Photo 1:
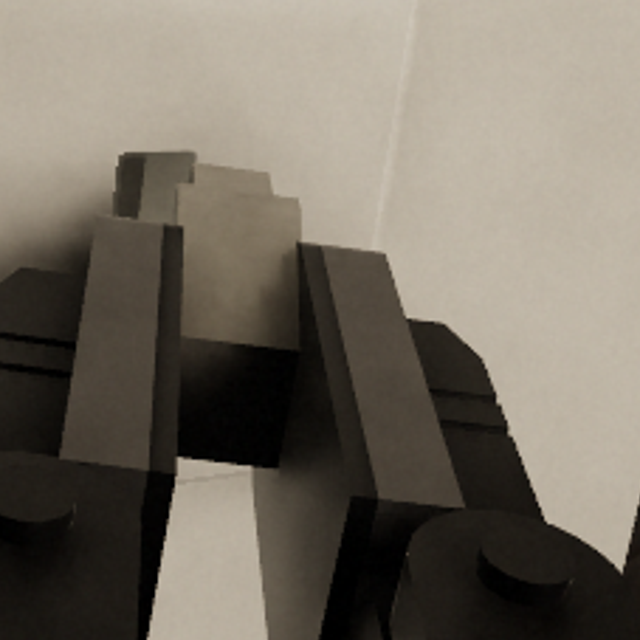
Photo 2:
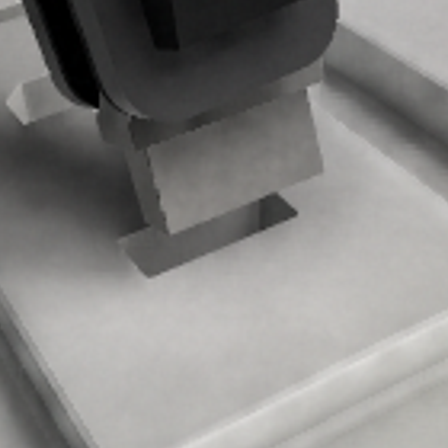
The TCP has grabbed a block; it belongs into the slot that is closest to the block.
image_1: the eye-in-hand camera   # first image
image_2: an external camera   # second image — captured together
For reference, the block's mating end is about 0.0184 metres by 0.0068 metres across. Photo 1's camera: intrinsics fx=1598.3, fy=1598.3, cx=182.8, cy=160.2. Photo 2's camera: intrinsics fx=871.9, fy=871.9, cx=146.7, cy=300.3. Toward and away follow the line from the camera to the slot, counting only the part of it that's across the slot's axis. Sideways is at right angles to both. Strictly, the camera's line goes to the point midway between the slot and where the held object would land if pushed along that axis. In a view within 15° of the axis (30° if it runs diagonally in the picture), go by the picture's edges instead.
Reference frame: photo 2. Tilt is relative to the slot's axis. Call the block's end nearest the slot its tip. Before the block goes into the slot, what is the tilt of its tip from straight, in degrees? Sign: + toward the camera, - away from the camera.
+21°

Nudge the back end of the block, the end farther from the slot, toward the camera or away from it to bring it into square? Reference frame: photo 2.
Toward the camera

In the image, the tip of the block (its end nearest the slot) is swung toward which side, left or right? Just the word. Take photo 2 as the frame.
right

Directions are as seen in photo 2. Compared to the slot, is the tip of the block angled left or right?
Right.

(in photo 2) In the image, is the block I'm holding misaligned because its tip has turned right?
Yes

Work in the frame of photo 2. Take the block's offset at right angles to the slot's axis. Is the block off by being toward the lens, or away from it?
Toward the lens, 3 mm.

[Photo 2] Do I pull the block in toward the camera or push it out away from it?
Push it out away from the camera, 3 mm.

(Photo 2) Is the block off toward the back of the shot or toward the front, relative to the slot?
Toward the front

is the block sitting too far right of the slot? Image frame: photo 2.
yes

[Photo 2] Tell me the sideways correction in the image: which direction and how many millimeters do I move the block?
Left, 3 mm
